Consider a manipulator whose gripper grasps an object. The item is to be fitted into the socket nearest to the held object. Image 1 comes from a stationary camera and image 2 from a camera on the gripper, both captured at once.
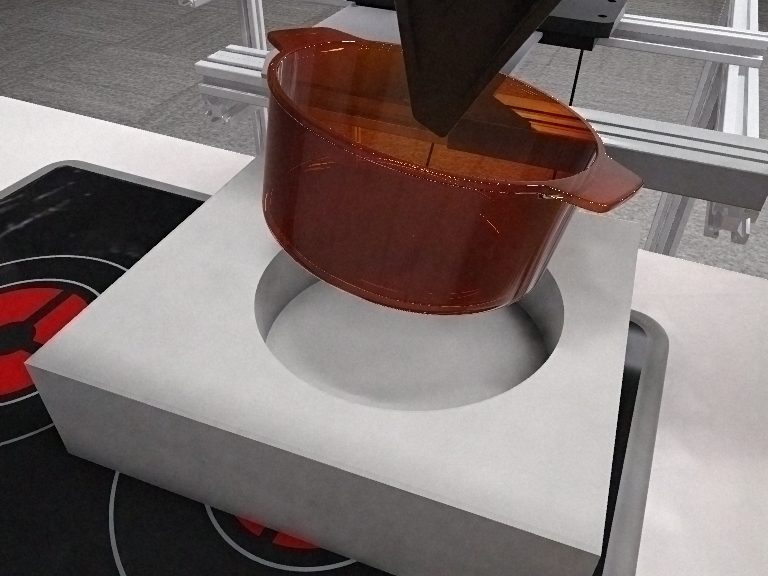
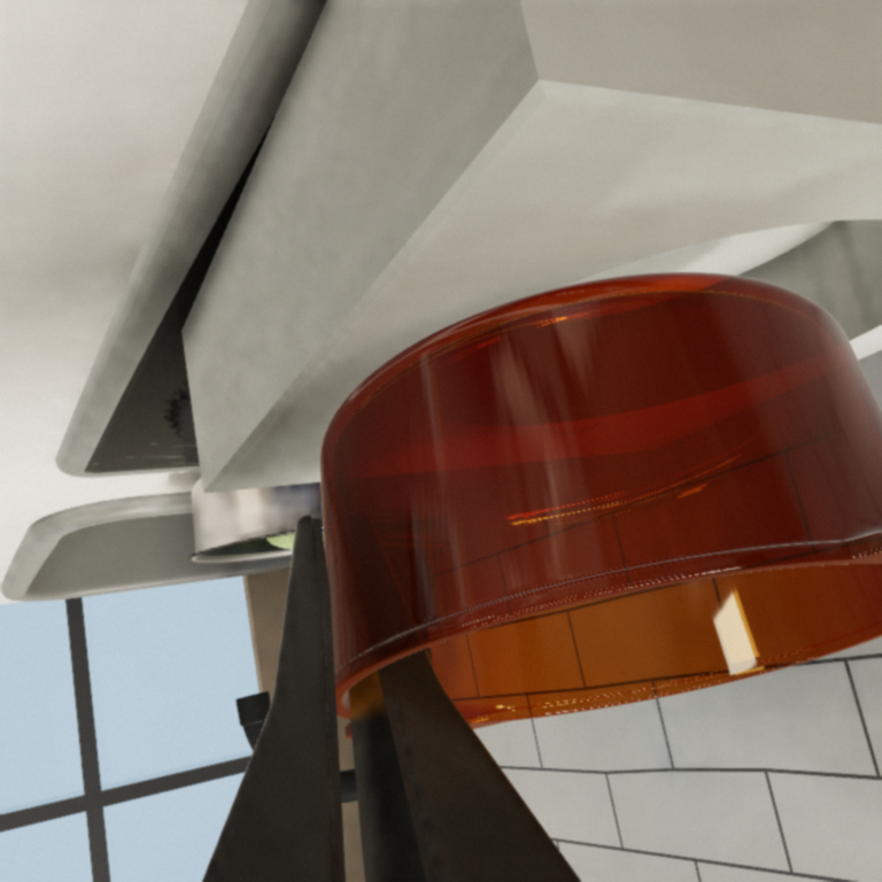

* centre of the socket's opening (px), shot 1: (408, 291)
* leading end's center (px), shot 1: (404, 229)
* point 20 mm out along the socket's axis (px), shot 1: (411, 230)
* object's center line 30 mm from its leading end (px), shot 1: (431, 131)
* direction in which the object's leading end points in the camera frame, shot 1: [-0.22, 0.79, 0.58]
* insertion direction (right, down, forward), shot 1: [-0.01, 0.77, 0.63]
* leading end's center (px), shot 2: (575, 417)
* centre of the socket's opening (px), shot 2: (669, 347)
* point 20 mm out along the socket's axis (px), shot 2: (701, 468)
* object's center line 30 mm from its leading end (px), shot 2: (619, 603)
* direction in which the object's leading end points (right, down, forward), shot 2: [-0.15, -0.89, 0.42]
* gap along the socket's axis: 8 mm
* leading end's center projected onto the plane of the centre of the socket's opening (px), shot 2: (563, 366)
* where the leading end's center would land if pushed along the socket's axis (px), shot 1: (403, 253)
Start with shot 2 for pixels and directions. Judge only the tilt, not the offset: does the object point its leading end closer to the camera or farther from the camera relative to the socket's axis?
farther
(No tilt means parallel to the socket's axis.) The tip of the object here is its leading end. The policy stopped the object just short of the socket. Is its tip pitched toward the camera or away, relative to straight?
Its tip is pitched away from the camera.
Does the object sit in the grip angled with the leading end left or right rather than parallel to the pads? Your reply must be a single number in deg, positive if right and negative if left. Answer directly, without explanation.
-1.0
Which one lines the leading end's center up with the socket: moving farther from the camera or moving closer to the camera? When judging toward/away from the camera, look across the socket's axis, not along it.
farther
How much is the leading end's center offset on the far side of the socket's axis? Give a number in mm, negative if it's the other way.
-5
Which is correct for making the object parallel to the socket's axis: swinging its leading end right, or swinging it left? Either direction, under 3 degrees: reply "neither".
neither
